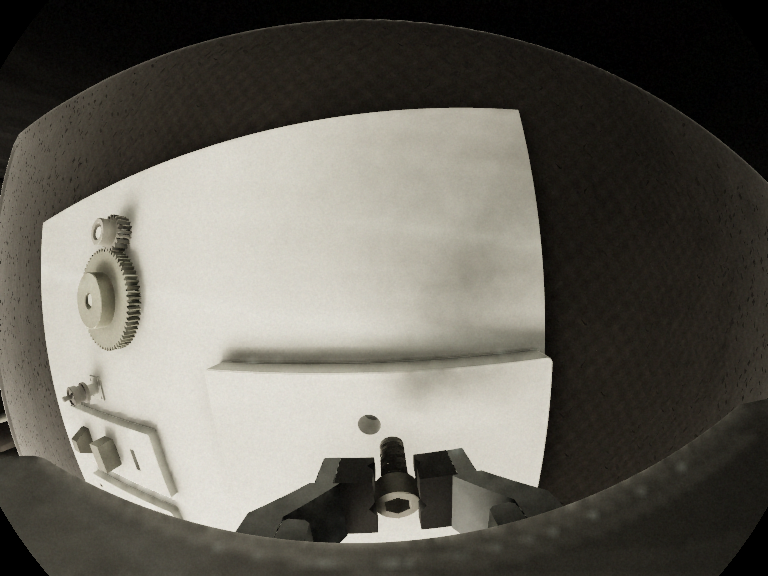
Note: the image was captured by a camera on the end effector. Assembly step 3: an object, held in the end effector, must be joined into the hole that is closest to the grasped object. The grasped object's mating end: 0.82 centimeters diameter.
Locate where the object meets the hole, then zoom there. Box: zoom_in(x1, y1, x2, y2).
zoom_in(330, 400, 460, 530)
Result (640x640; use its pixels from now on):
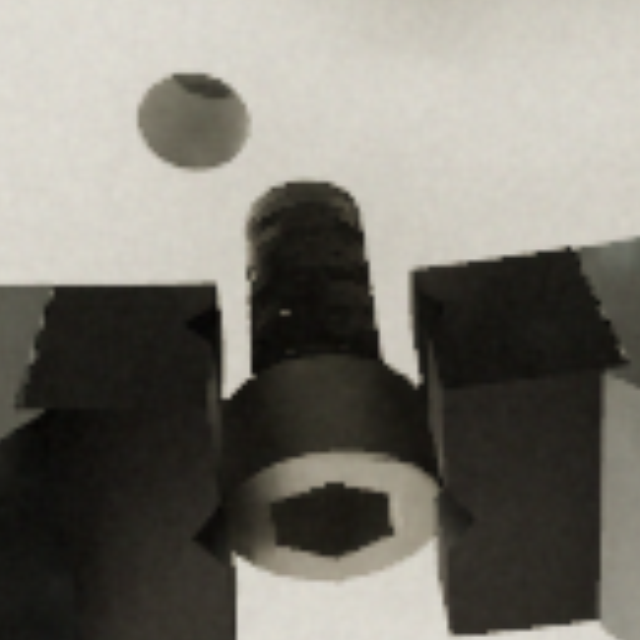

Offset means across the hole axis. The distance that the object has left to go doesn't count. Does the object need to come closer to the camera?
No.

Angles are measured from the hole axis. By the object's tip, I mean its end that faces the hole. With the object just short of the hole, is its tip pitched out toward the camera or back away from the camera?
Out toward the camera

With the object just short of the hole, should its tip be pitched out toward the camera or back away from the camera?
Back away from the camera

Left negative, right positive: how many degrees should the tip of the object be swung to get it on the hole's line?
8°

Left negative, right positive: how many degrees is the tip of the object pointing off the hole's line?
-8°

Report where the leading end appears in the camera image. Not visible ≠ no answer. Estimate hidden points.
(302, 218)

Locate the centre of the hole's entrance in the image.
(193, 122)

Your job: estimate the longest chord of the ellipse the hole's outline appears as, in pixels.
112 px

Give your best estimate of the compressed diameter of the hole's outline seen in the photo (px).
95 px

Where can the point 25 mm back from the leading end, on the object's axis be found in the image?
(329, 479)

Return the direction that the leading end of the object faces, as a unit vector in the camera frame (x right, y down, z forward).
[-0.04, -0.18, 0.98]

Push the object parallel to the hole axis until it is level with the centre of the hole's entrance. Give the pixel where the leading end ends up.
(313, 118)
